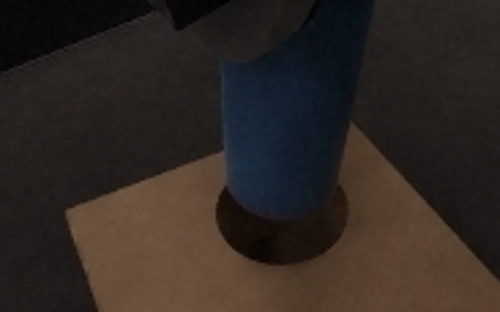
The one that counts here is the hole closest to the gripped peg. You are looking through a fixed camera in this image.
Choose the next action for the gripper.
Swing the gripped peg's rear end 4° to the left and 3° further from the camera, pivoting on its lower end. Then push it straight in.

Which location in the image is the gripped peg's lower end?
[282, 175]

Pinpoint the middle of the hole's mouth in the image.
[282, 207]

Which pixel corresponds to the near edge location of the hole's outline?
[284, 265]

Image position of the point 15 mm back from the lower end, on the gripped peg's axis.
[288, 97]

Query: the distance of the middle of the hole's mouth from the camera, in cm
8.4 cm

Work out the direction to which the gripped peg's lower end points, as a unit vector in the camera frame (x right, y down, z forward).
[-0.11, 0.66, 0.74]

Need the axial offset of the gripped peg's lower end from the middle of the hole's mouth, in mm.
8 mm

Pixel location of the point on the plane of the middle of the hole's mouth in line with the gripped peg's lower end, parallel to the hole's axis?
[282, 208]

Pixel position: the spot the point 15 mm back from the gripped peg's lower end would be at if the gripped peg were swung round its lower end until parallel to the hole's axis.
[279, 93]

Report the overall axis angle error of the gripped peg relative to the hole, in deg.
5°
